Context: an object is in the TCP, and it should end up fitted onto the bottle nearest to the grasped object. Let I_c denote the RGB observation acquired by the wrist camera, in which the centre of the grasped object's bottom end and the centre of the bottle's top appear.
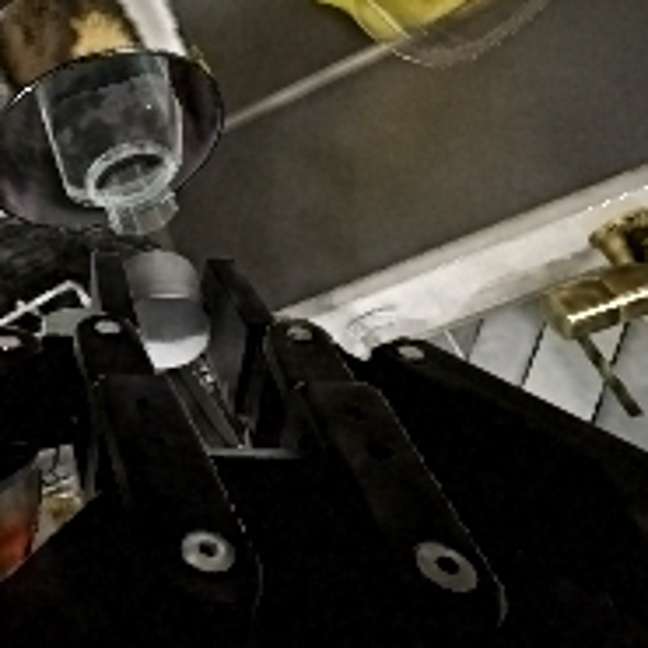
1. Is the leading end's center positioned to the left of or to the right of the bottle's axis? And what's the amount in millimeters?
left, 4.2 mm
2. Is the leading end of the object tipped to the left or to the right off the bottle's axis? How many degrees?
right, 5°
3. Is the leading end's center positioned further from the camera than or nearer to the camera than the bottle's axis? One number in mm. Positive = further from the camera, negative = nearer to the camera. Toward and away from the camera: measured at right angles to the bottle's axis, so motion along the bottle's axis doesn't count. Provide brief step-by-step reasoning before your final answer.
Leading end at (153, 286), bottle at (144, 216)
Gap along the axis ≈ 15.8 mm
Pushed straight on, it lands at (135, 237)
Its miss has a component of 17.1 px further from the camera
Scale that way ≈ 2.06 px/mm
Offset = 17.1 / 2.06 = 8.3 mm
So: +8.3
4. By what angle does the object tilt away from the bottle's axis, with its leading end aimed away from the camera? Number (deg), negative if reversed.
+24
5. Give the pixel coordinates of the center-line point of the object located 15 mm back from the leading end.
(161, 324)
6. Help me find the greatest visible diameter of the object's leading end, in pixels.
91 px
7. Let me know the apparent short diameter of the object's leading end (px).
70 px
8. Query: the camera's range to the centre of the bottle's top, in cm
17.9 cm
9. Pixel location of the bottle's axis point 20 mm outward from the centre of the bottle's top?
(168, 280)
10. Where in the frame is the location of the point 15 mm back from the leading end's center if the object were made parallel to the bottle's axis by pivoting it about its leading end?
(171, 337)
